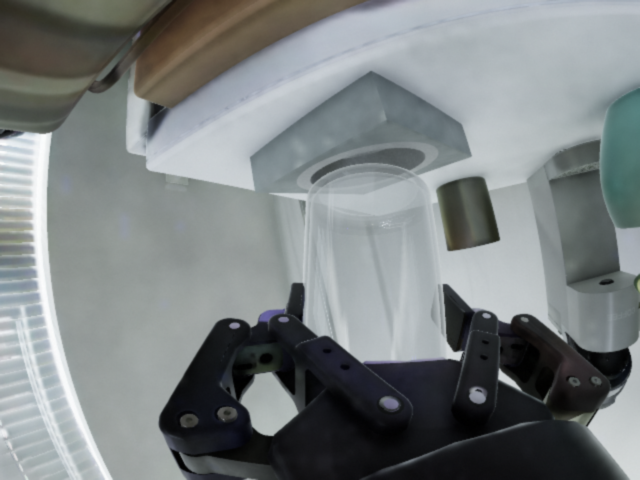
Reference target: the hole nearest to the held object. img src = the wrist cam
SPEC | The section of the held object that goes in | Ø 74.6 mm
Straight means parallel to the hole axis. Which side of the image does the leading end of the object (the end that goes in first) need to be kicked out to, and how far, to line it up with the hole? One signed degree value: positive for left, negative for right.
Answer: 8°
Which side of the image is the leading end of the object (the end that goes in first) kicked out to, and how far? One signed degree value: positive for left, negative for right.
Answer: -8°
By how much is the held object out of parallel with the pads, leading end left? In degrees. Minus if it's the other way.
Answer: 0
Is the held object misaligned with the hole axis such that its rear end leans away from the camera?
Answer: no
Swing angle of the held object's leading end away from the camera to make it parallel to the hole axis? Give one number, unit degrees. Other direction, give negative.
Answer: -20
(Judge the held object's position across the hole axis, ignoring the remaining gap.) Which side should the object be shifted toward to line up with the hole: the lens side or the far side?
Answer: the far side
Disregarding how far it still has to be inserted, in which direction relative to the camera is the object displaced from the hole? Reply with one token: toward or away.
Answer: toward
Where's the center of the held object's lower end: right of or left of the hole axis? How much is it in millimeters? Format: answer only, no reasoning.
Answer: left, 3.6 mm
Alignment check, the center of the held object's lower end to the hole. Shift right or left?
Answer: right
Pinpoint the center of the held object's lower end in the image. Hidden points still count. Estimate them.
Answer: [368, 194]
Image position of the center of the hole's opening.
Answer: [368, 170]
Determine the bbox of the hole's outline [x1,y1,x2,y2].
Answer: [310, 148, 425, 187]
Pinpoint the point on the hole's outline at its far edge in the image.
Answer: [370, 182]
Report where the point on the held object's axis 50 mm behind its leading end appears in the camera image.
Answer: [372, 275]
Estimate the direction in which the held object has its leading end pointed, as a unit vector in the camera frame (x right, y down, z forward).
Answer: [0.02, -0.93, 0.36]
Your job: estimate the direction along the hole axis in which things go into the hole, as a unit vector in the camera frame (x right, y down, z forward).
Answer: [-0.19, -0.98, 0.07]
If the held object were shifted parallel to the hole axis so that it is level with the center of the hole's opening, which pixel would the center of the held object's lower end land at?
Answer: [361, 168]
